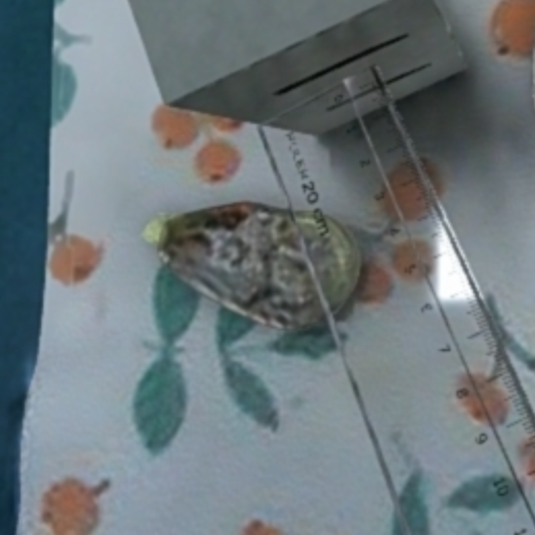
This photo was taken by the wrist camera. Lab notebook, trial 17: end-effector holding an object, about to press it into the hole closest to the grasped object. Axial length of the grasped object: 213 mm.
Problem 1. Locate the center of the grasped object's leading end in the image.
[315, 94]

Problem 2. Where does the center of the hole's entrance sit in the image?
[340, 64]

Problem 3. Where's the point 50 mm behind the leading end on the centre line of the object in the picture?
[383, 262]

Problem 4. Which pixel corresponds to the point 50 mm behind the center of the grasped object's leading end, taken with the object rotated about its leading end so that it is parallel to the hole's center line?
[383, 266]

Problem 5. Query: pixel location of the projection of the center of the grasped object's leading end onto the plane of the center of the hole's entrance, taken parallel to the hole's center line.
[309, 80]

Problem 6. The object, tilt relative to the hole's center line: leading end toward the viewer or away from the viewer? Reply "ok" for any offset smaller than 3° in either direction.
away

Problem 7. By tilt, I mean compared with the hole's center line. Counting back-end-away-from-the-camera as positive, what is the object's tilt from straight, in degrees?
-11.8 degrees

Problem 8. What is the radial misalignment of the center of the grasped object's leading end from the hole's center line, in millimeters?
10.1 mm

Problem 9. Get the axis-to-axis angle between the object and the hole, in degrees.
11.9°
